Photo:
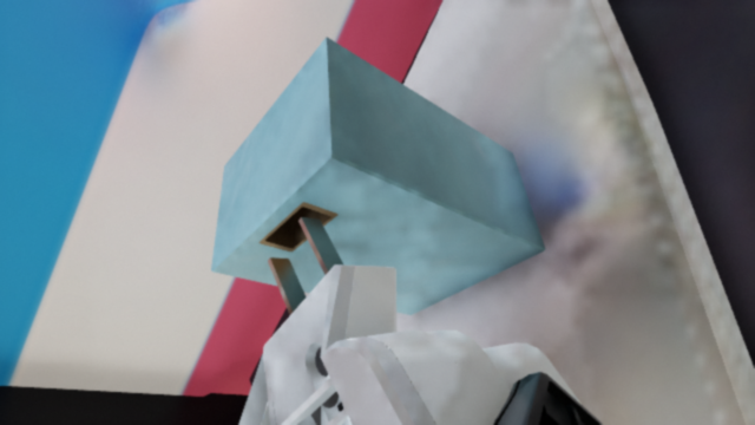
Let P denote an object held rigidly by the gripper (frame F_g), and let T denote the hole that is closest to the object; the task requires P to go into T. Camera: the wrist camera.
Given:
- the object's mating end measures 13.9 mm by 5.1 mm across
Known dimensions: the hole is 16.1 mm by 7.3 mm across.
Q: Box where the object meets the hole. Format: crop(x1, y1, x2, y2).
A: crop(170, 105, 490, 425)
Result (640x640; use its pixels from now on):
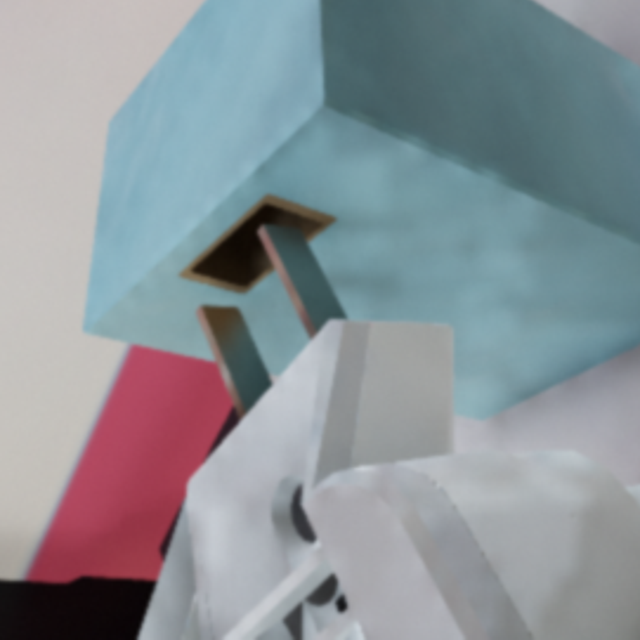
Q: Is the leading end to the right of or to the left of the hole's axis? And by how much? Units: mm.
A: Left, 1 mm
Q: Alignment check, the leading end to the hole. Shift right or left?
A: Right
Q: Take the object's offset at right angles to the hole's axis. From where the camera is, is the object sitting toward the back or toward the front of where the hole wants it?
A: front
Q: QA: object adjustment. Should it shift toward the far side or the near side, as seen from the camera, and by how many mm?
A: Far side, 2 mm
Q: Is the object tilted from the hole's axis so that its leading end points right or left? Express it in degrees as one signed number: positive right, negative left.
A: -21
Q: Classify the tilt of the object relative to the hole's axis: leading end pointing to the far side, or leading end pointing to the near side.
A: Far side
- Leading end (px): (246, 270)
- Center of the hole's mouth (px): (254, 248)
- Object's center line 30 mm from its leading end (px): (369, 532)
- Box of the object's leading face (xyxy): [193, 222, 301, 313]
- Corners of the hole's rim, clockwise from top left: (188, 271), (265, 202), (324, 223), (245, 287)
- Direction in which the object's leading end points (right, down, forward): [-0.45, -0.72, 0.52]
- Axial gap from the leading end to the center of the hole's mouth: 4 mm
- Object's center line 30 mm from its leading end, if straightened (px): (242, 573)
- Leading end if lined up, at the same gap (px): (254, 281)
